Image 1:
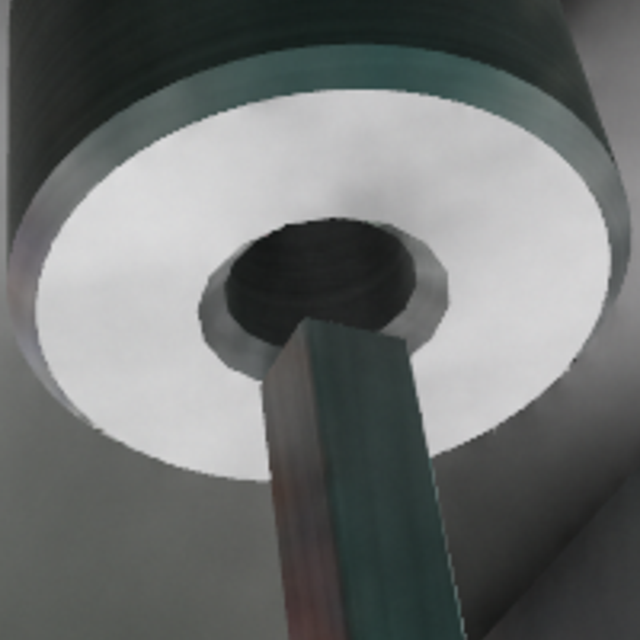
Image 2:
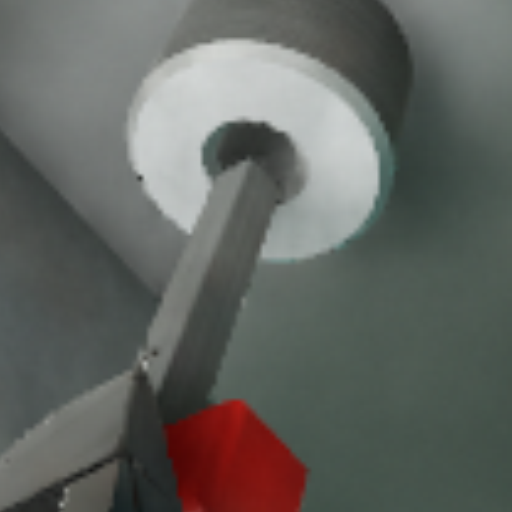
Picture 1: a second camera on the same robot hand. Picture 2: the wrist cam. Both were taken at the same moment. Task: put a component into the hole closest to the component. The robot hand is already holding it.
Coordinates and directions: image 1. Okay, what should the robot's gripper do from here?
It's lined up and straight, so push it straight in.
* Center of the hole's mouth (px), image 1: (323,307)
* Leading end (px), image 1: (332,359)
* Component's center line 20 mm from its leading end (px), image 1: (372,616)
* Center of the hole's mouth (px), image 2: (254,164)
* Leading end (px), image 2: (248,183)
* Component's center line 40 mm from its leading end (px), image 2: (175,370)
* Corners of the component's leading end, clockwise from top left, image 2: (213,175), (252,155), (283,191), (245,211)
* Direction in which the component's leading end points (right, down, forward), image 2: [0.23, -0.48, 0.85]
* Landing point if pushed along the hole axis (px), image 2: (255,164)
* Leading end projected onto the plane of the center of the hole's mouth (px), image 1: (323,304)
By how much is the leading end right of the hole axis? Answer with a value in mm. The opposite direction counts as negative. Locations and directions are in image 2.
0
